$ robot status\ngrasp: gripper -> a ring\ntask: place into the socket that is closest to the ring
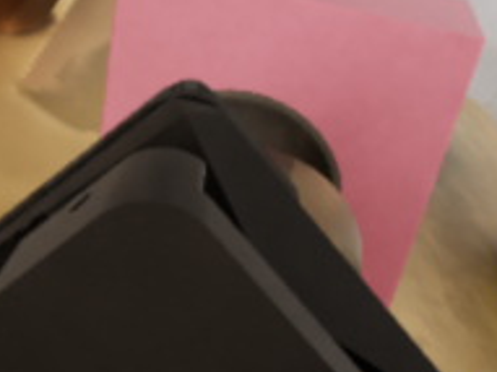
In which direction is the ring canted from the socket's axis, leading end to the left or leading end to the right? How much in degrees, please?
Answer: 1° left

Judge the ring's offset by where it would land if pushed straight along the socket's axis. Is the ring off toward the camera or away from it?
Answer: toward

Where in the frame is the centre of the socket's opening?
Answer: [235, 187]

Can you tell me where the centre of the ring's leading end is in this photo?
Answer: [243, 248]

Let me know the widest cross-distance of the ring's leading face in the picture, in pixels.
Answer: 232

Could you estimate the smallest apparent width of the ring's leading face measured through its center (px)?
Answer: 193

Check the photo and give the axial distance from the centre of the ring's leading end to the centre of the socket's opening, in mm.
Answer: 40.8

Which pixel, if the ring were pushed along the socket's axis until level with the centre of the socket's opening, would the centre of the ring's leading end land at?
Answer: [267, 168]
